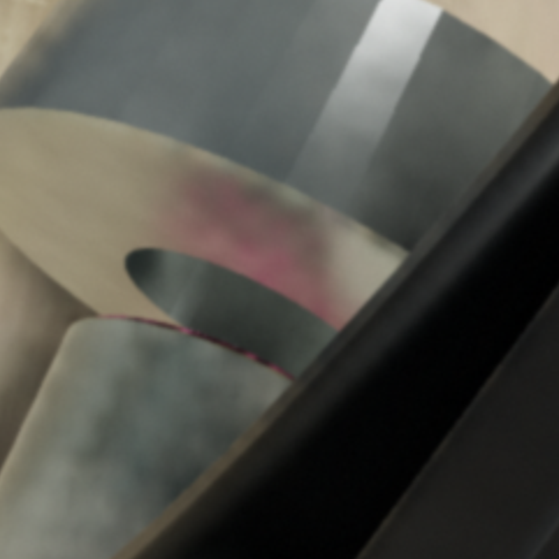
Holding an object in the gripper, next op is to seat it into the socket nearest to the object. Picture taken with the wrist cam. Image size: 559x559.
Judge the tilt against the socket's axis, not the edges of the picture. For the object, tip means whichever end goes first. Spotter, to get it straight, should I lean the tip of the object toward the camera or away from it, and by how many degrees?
Toward the camera, 4°
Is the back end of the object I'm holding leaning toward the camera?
Yes.
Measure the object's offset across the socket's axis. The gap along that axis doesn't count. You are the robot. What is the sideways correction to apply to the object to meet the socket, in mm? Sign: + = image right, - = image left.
+2.7 mm
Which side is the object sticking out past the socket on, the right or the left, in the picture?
left
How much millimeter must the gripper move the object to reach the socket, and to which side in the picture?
2.7 mm to the right
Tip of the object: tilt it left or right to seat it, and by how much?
Right by 7°
